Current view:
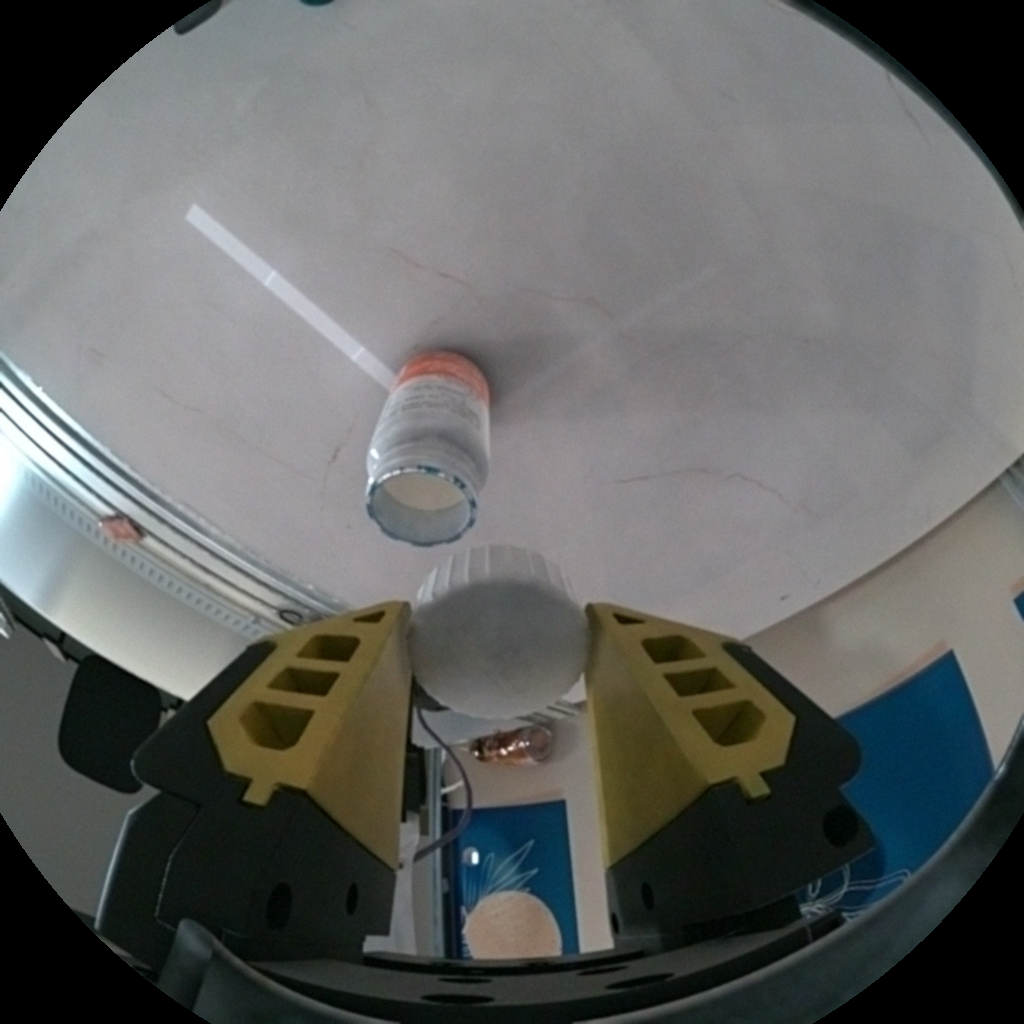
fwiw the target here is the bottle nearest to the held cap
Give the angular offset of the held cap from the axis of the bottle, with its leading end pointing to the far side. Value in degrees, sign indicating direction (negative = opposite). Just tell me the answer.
+27
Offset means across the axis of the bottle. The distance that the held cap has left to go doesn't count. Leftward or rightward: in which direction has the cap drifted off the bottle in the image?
Rightward
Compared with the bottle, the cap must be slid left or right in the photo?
Left
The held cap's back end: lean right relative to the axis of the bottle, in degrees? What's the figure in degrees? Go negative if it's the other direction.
-3
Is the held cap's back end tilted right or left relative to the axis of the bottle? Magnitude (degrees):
3 degrees left
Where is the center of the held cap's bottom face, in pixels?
[497, 620]
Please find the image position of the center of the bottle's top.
[420, 511]
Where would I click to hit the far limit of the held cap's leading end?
[488, 682]
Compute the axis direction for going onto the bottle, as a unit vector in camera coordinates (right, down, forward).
[-0.05, -0.71, 0.70]
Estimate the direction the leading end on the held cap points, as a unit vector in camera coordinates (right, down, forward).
[-0.06, -0.31, 0.95]
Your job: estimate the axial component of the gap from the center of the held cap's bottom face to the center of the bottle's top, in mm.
38.8
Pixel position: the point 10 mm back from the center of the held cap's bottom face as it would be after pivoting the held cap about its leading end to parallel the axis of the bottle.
[498, 656]
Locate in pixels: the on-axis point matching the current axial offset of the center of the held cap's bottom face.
[406, 620]
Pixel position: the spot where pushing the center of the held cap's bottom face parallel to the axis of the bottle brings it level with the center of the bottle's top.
[494, 510]
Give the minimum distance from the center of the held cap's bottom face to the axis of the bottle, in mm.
23.1
